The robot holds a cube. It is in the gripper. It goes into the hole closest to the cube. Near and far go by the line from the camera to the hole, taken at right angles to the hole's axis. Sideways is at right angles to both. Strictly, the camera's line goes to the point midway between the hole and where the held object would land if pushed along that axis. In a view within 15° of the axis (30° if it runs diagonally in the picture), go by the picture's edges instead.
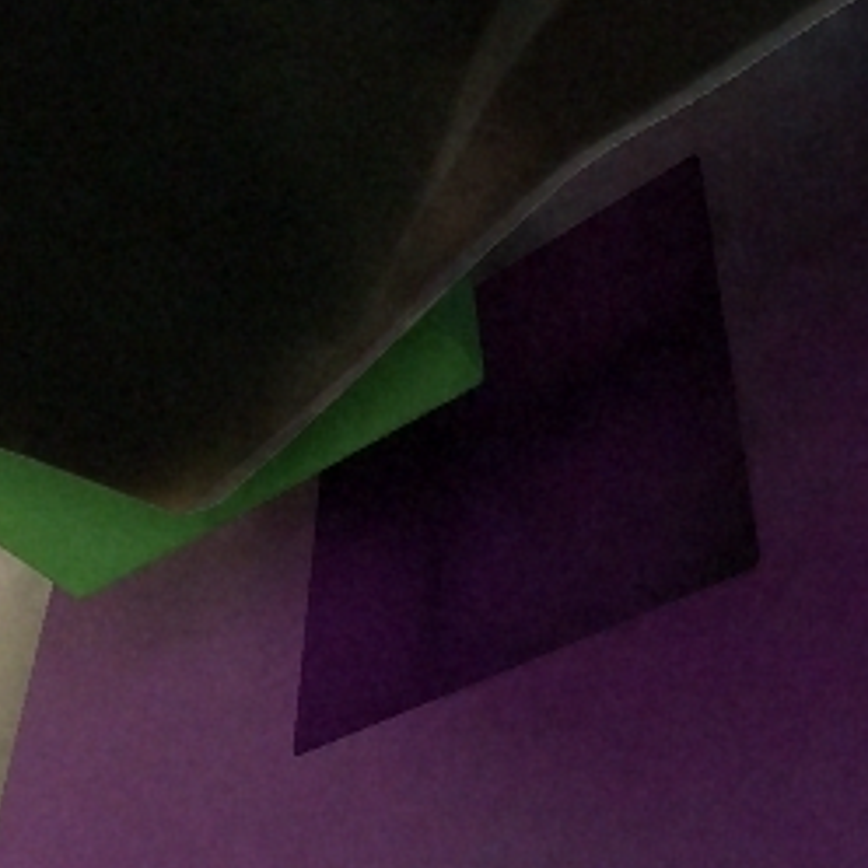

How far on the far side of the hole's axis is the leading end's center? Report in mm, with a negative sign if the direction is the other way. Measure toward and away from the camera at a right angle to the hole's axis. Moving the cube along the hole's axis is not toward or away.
19.9
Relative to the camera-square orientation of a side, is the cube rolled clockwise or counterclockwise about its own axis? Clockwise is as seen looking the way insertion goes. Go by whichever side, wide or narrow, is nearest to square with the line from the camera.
clockwise
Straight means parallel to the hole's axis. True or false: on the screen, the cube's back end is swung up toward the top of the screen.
True
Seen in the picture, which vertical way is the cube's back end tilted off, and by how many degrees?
Up, 8°
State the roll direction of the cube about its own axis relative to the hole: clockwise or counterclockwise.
counterclockwise
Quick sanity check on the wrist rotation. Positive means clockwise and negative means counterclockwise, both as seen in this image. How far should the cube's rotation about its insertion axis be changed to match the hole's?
9°
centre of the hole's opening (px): (499, 449)
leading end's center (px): (283, 354)
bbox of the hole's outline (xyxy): [289, 142, 760, 771]
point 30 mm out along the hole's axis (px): (82, 76)
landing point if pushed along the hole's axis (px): (347, 406)
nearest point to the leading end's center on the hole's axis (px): (434, 391)
